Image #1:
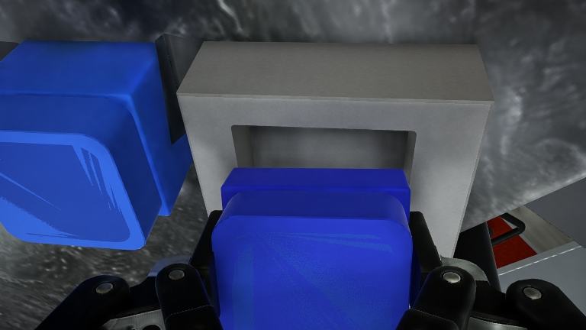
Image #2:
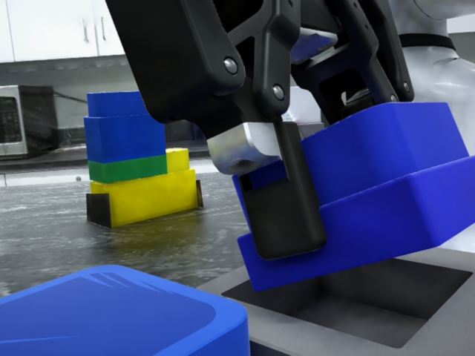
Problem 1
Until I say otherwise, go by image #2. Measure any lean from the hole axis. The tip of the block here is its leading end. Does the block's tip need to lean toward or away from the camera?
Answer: It needs to lean away from the camera.

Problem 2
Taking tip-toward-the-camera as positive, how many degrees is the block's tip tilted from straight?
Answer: 13 degrees

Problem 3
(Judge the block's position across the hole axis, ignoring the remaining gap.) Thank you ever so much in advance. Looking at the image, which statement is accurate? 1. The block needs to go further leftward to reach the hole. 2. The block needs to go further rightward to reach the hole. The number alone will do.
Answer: 1

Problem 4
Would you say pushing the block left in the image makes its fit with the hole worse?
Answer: No

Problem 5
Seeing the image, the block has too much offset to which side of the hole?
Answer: The right

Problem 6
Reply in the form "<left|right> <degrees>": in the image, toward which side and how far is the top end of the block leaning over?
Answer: left 19

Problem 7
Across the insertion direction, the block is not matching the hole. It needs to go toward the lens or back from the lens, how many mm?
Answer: Back from the lens, 6.7 mm.

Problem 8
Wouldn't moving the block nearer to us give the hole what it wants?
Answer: No
